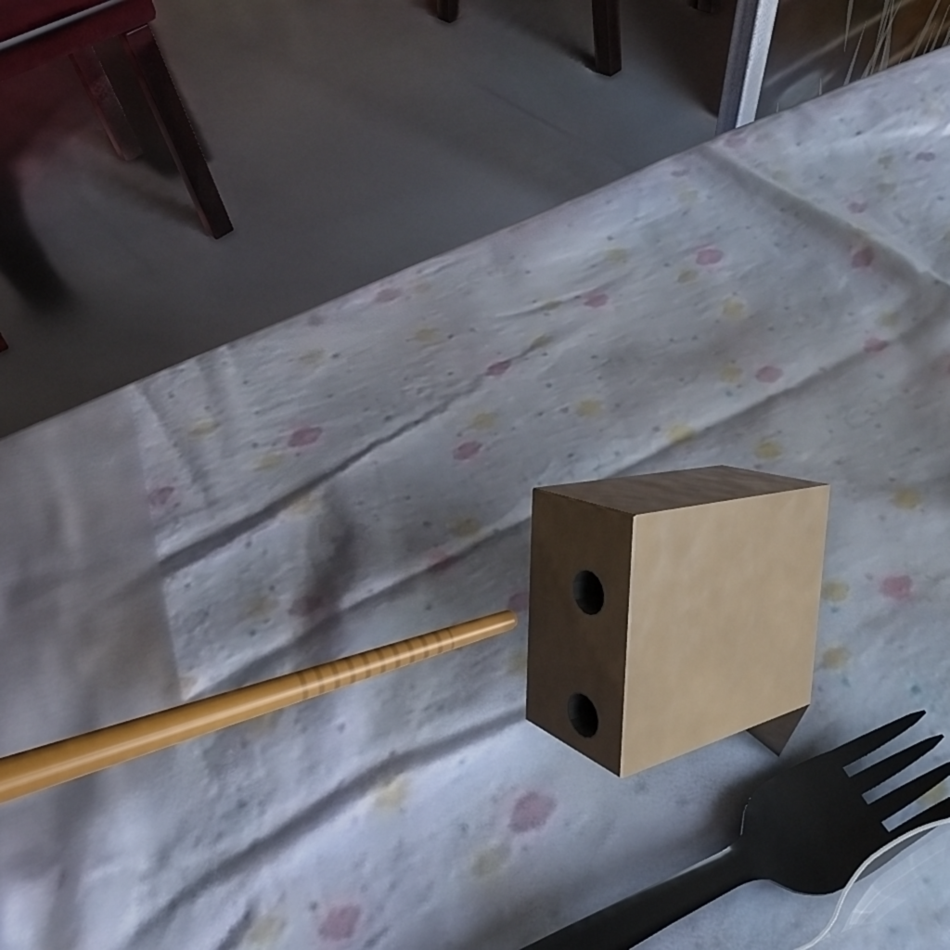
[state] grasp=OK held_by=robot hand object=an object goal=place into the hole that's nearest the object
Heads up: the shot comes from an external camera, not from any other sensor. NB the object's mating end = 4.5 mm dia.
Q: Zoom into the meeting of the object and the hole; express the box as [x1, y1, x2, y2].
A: [350, 470, 630, 750]
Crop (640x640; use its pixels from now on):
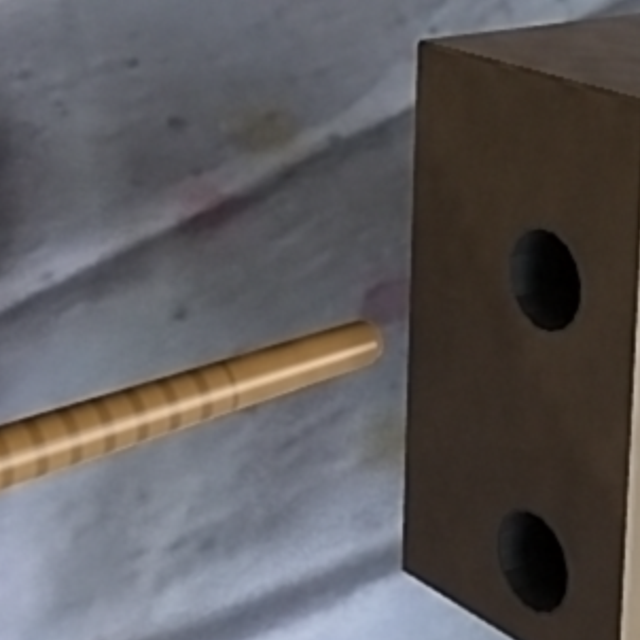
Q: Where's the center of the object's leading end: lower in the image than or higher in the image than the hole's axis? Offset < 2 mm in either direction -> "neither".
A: neither
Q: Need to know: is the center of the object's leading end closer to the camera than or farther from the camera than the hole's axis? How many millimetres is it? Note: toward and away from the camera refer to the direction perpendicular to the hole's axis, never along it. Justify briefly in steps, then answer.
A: Leading end at (378, 337), hole at (544, 280)
Gap along the axis ≈ 14.3 mm
Pushed straight in, it lands at (512, 306)
Its miss has a component of 37.8 px farther from the camera
Scale that way ≈ 7.7 px/mm
Offset = 37.8 / 7.7 = 4.9 mm
So: 4.9 mm farther
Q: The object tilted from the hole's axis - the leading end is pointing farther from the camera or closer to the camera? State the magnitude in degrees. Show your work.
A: If it were straight, the object would be seen about 54° from end-on
It's seen about 61° from end-on
Its rear end leans 61 - 54 = 7° farther from the camera, so its leading end points closer to the camera
So: 7° closer
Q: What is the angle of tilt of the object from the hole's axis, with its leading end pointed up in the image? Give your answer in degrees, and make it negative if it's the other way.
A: 4
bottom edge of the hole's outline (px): (557, 331)
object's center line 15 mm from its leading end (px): (216, 388)
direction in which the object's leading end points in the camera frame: [0.86, -0.18, 0.48]
